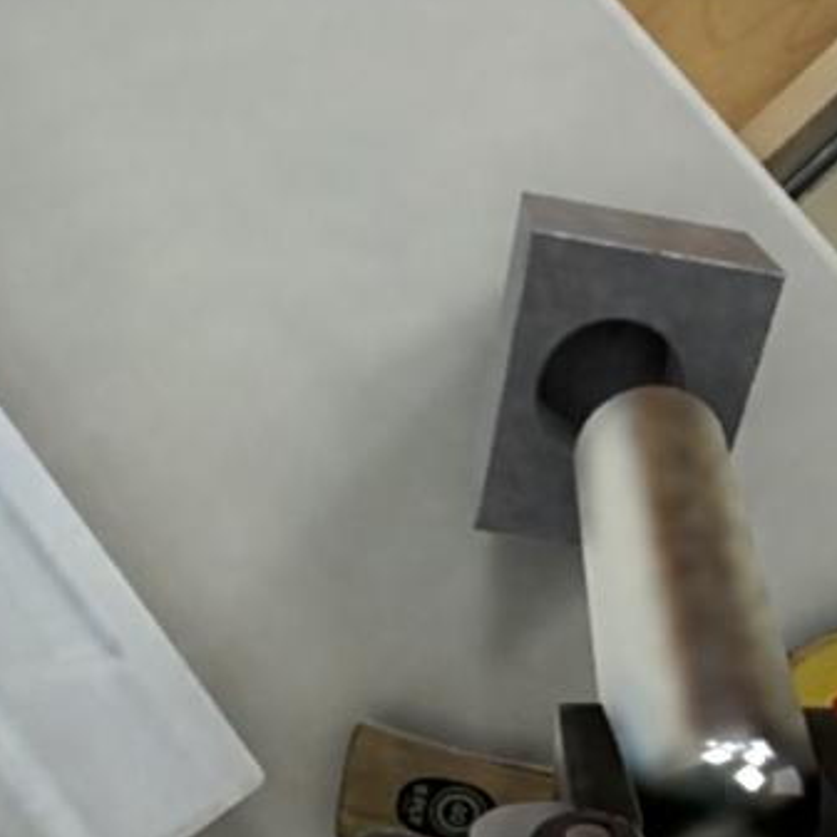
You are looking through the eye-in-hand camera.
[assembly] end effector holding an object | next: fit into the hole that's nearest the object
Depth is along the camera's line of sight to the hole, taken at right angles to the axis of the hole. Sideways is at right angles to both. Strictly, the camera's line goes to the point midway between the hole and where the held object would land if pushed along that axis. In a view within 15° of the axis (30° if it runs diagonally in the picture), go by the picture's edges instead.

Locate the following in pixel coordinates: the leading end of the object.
(647, 449)

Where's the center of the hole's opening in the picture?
(610, 395)

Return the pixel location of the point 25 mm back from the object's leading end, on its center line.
(663, 531)

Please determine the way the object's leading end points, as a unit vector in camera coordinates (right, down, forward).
[0.02, -0.68, 0.73]

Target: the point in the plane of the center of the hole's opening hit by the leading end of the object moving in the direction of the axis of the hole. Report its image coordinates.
(633, 411)

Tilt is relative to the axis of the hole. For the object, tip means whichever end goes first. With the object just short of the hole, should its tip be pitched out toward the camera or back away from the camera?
Back away from the camera

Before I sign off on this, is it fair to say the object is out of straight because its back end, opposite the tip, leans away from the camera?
Yes

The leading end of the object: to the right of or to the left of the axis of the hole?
right

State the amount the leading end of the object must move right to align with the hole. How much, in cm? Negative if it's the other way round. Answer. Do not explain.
-0.30

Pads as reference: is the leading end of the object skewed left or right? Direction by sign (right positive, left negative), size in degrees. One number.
0.4

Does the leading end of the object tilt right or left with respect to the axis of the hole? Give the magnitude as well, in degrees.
4.9° right

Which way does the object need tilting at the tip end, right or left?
Left

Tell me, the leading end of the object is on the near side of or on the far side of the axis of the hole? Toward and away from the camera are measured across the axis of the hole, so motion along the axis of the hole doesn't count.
far side

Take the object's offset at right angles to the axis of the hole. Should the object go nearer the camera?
Yes
